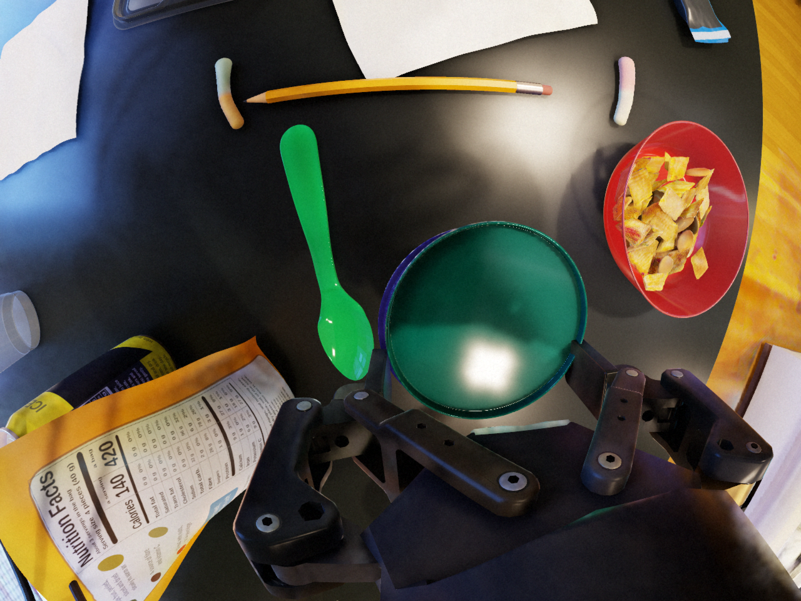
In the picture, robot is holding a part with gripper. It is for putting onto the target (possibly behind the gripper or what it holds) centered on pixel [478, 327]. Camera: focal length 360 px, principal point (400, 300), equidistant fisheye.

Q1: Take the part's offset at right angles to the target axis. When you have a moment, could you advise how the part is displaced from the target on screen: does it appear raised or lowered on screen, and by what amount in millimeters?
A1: Raised, 2.8 mm
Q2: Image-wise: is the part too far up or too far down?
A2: Too far up
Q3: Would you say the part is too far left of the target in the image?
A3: No
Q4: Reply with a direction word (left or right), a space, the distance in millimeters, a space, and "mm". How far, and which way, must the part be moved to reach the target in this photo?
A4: left 4.0 mm
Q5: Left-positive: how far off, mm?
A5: -4.0 mm
